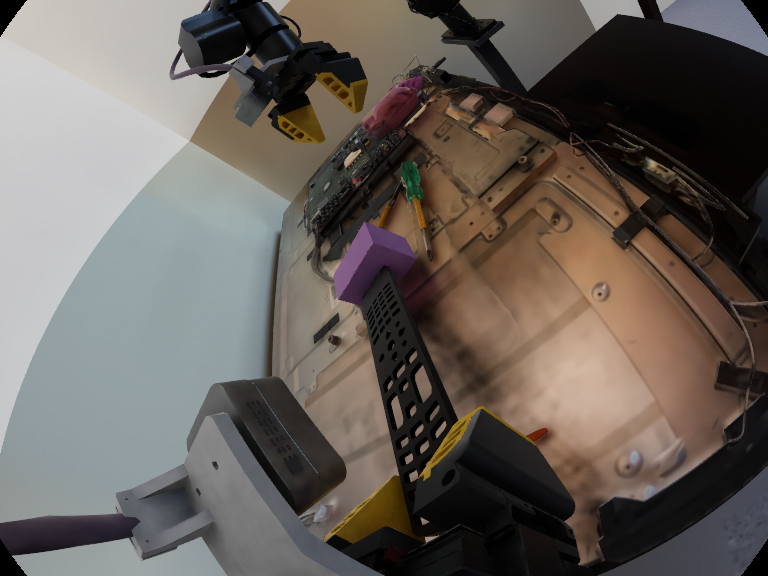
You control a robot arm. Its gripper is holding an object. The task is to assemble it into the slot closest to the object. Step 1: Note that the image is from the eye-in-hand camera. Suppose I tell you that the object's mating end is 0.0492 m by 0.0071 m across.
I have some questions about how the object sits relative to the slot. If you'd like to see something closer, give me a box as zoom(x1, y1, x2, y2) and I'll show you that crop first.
zoom(280, 240, 490, 450)
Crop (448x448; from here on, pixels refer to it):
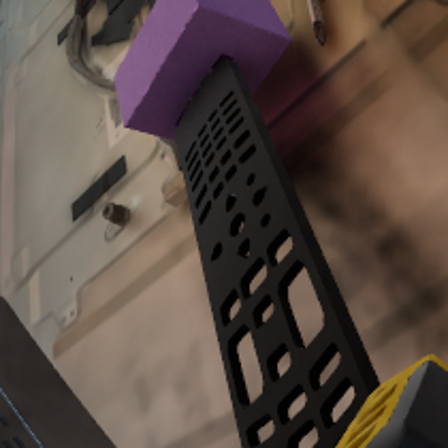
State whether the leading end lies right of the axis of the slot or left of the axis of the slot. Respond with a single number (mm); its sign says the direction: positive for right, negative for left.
0
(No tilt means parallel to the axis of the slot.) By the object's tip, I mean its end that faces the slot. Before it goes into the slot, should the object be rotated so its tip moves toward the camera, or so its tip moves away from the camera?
It should be rotated so its tip moves toward the camera.
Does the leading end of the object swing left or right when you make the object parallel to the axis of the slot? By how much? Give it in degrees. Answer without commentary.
1° left
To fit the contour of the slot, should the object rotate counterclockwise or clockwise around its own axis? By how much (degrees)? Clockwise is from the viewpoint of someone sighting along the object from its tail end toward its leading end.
5° counterclockwise
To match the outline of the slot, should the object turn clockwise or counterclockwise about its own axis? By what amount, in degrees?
5° counterclockwise
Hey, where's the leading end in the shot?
(203, 93)
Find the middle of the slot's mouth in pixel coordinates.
(202, 92)
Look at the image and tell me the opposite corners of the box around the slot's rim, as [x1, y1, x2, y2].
[174, 54, 234, 128]
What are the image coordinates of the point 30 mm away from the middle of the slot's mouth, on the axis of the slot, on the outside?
(216, 131)
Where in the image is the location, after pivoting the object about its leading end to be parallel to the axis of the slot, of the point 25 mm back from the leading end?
(214, 125)
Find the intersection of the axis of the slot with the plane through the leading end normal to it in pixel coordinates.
(203, 95)
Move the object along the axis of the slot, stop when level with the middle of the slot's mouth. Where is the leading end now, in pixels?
(202, 90)
